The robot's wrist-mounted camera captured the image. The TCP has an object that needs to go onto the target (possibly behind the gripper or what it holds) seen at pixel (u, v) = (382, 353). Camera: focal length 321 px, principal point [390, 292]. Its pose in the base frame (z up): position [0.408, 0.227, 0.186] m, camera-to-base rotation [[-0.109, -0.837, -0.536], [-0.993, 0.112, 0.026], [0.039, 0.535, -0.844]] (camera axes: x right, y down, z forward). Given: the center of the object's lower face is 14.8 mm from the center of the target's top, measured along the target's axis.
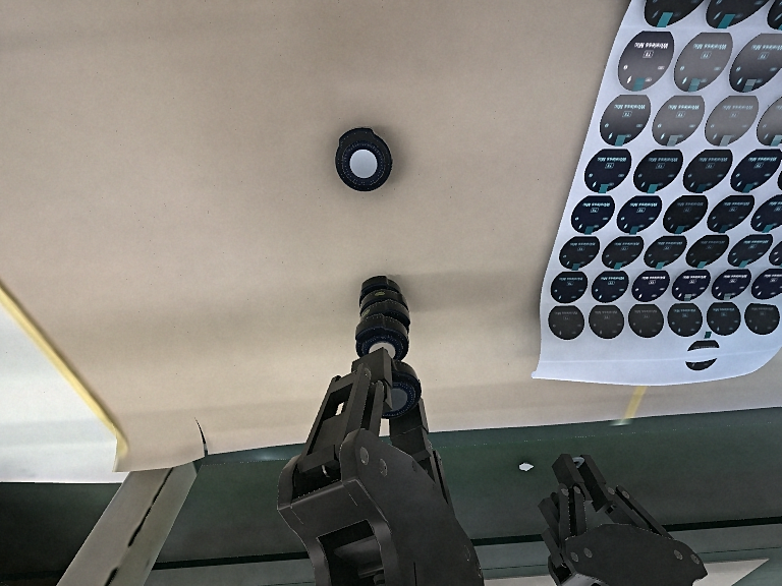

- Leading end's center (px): [388, 382]
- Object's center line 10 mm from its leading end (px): [391, 395]
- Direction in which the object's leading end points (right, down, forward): [-0.17, -0.41, 0.90]
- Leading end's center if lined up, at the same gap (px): [382, 373]
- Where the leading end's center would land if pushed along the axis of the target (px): [387, 361]
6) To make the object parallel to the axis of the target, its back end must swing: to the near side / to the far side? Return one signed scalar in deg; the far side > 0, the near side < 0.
8
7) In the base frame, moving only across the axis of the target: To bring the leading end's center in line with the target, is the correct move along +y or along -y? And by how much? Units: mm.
+y, 2.0 mm
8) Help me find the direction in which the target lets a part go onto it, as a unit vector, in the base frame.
[0.00, 0.00, -1.00]
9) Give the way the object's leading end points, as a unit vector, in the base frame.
[-0.12, 0.15, -0.98]
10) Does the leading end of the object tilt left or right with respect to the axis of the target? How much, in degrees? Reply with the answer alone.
Left, 8 degrees
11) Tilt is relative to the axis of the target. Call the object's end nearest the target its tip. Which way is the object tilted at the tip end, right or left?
Left
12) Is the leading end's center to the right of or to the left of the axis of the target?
Right
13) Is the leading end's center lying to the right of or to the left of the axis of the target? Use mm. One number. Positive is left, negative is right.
-2.6
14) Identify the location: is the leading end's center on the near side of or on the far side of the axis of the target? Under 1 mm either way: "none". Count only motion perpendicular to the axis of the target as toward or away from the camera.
Far side
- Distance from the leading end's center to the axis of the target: 6.8 mm
